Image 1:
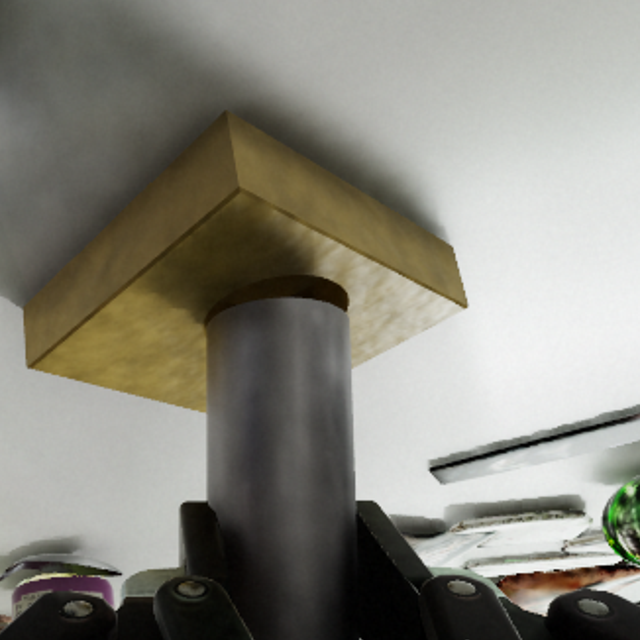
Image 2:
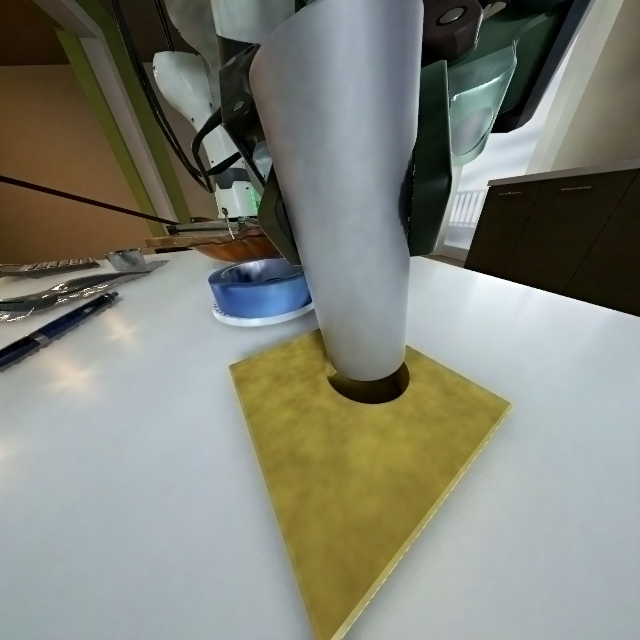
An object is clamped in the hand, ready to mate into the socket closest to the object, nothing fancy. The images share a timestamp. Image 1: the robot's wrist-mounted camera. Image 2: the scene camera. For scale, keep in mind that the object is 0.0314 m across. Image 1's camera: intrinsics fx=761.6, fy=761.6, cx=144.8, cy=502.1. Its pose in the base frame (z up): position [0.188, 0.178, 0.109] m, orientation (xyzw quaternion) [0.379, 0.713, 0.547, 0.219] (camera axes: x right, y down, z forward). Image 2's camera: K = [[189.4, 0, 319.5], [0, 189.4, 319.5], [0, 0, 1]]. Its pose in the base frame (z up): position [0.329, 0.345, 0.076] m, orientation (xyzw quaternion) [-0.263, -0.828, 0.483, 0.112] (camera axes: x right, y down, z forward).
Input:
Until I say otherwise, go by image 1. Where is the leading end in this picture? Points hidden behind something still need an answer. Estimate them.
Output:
(277, 328)
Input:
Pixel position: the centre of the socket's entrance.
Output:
(275, 318)
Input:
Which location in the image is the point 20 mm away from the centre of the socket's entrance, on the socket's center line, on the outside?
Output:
(288, 396)
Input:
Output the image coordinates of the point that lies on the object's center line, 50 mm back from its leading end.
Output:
(280, 551)
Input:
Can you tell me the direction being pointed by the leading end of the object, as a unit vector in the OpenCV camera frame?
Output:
[0.01, -0.98, 0.18]
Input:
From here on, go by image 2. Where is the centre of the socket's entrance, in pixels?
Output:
(365, 367)
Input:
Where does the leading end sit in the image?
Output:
(364, 349)
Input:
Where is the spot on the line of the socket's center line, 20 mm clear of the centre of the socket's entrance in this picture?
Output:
(368, 327)
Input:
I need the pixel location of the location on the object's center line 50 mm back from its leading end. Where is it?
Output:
(349, 220)
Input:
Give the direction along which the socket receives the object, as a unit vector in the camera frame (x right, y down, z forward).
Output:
[0.07, 0.86, 0.51]
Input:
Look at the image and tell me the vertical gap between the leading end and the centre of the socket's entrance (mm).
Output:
5.7 mm
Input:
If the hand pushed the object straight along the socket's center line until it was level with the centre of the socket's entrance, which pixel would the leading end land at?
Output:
(363, 359)
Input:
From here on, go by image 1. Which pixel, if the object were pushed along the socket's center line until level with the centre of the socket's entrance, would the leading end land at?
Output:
(273, 306)
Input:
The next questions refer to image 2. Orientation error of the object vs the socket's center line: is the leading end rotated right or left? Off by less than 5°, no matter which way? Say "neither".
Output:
right
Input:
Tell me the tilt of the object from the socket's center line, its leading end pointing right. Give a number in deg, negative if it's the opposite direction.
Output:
7
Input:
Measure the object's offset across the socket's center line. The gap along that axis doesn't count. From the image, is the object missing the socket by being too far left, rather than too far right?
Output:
Yes
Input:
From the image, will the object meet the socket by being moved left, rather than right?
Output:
No
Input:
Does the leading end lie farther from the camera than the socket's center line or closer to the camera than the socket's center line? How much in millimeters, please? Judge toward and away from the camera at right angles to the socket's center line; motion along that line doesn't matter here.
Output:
farther, 5.2 mm
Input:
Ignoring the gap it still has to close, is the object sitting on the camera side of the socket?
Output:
No
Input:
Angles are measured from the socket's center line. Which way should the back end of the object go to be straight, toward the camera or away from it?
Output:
Away from the camera, by 7°.
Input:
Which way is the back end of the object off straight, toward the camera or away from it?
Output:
Toward the camera, by 7°.
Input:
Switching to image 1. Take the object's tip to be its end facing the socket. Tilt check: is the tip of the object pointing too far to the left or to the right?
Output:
right
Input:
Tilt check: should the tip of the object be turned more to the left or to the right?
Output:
left
